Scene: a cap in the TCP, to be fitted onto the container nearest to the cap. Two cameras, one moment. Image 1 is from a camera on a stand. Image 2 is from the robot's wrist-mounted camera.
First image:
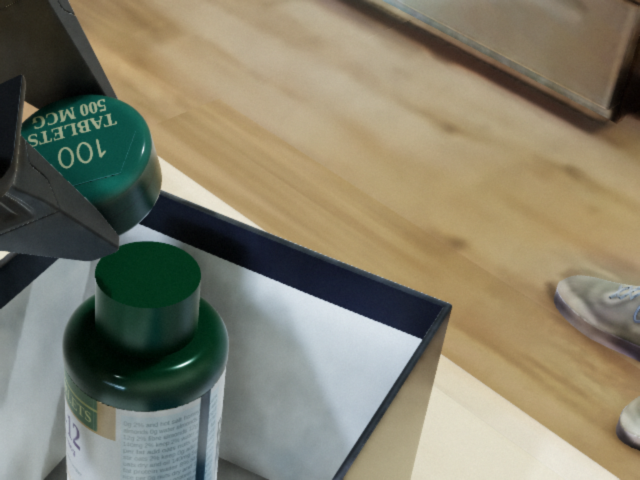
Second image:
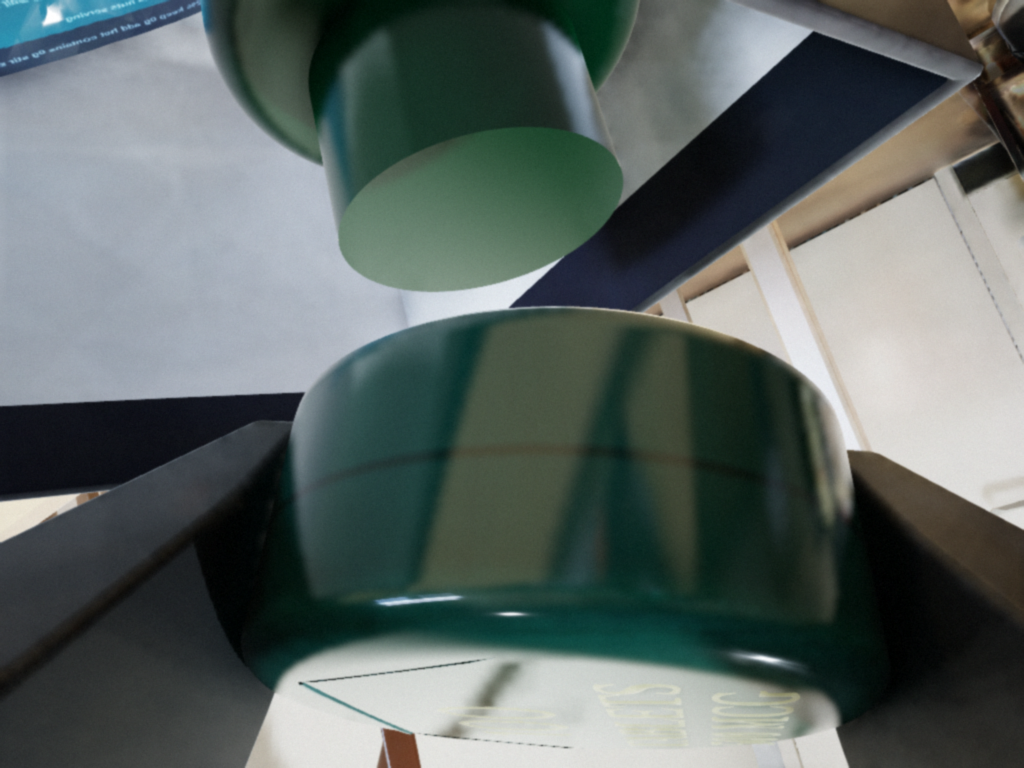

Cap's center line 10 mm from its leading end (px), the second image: (558, 589)
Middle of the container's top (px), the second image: (483, 222)
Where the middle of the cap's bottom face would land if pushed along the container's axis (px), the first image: (92, 272)
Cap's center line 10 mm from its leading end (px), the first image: (83, 165)
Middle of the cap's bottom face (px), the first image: (92, 188)
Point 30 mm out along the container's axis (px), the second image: (554, 491)
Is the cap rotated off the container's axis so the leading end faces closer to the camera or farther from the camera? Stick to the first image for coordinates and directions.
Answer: Farther
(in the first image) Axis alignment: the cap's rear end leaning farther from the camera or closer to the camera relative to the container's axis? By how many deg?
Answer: 16.3° closer
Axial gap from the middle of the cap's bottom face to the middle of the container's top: 30.5 mm
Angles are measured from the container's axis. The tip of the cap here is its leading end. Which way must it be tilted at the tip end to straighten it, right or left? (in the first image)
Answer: left
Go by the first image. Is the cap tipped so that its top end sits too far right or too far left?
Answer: left
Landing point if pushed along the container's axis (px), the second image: (472, 129)
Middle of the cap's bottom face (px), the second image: (561, 458)
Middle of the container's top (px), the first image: (148, 273)
